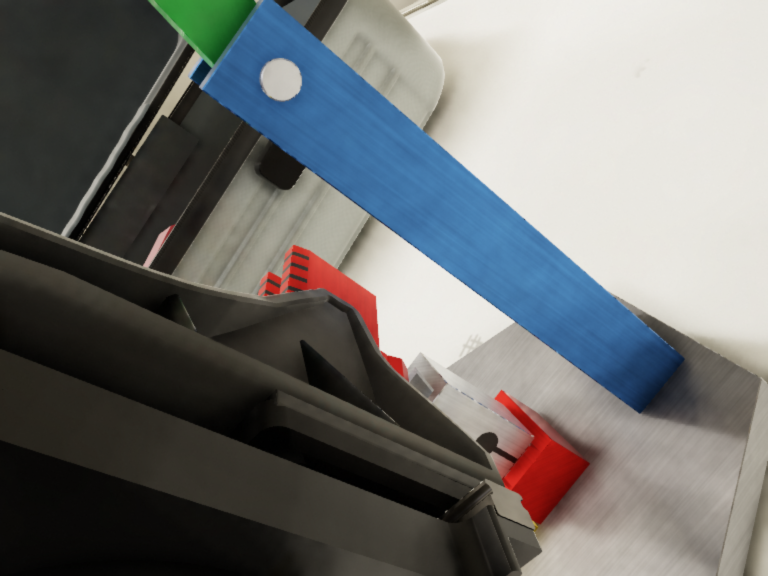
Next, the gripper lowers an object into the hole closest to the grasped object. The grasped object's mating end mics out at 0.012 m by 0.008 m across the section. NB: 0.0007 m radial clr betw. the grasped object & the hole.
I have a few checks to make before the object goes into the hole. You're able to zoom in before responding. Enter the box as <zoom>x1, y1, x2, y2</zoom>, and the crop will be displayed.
<zoom>360, 350, 460, 450</zoom>
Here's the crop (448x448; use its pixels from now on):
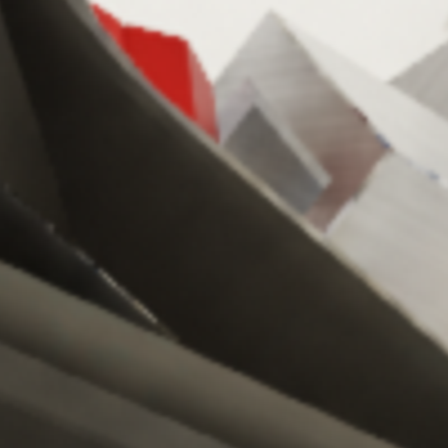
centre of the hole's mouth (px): [239, 189]
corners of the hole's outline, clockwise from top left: [245, 85], [323, 182], [232, 298], [160, 195]
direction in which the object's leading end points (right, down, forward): [0.75, 0.52, 0.41]
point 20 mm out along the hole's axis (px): [34, 69]
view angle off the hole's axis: 54°
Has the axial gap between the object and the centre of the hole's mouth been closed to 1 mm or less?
no
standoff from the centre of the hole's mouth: 6.4 mm
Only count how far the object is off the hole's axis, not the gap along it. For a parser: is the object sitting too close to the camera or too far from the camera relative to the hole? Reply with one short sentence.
It is too close to the camera.
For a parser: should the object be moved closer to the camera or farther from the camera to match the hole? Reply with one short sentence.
It should be moved farther from the camera.
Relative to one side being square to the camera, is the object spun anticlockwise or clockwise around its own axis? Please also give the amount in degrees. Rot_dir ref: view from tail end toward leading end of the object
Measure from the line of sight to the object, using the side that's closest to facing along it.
clockwise, 33°
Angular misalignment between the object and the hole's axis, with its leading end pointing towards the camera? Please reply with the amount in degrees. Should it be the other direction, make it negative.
5
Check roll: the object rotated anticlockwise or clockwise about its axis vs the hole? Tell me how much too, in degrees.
clockwise, 20°
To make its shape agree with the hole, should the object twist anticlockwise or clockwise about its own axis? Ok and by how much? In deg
anticlockwise, 20°
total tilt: 5°
